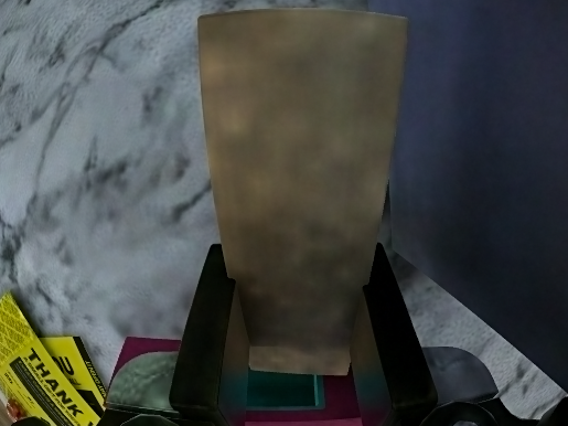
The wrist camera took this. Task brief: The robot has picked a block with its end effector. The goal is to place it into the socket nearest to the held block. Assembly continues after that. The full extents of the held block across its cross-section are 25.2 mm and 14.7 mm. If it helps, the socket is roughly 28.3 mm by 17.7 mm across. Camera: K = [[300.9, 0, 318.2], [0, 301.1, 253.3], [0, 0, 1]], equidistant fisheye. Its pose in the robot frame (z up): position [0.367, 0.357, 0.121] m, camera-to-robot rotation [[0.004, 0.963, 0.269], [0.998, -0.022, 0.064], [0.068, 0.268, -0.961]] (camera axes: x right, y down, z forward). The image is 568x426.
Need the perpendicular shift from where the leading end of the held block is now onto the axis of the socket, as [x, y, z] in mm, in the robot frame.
[1.4, -9.8, 3.4]
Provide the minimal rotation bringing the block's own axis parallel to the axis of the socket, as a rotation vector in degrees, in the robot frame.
[0, -1, 1]
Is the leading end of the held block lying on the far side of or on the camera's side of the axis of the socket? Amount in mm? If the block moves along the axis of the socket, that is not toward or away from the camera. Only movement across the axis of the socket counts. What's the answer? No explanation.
2.4 mm to the far side
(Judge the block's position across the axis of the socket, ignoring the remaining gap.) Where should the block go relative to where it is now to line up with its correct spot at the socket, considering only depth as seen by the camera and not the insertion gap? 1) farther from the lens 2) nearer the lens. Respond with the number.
2
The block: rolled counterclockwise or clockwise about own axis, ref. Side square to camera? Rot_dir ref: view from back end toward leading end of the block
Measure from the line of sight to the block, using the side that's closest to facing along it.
Clockwise
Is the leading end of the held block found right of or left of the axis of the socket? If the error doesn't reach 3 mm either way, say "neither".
Right
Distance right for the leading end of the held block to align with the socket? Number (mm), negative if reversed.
-10.1
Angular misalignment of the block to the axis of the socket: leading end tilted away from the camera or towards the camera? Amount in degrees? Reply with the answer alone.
0.7° away
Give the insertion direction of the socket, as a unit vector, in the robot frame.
[0.92, 0.00, -0.39]
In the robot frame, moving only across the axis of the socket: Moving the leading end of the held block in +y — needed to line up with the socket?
No
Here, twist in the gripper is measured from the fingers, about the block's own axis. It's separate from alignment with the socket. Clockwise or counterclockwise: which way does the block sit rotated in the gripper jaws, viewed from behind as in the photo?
Clockwise
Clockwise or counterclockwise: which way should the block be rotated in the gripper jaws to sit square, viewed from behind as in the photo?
Counterclockwise
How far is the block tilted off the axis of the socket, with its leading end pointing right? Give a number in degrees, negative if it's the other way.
-1.0
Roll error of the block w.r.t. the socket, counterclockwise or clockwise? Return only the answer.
Clockwise
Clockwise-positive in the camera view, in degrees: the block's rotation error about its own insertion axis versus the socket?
5.3°
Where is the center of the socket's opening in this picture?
(267, 379)
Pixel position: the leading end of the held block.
(300, 351)
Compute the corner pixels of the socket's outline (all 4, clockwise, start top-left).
(224, 353), (314, 353), (318, 405), (217, 405)
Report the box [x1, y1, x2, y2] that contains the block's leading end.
[250, 327, 347, 376]
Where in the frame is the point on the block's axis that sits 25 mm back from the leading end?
(299, 286)
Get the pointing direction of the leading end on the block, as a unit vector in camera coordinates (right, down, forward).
[-0.04, 0.78, 0.63]
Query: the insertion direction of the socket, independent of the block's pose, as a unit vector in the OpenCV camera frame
[-0.02, 0.78, 0.62]
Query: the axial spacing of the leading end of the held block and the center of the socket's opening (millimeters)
9.3
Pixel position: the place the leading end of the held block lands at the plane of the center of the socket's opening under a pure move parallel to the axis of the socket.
(301, 368)
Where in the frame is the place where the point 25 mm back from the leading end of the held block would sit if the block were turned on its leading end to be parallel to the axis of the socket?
(297, 286)
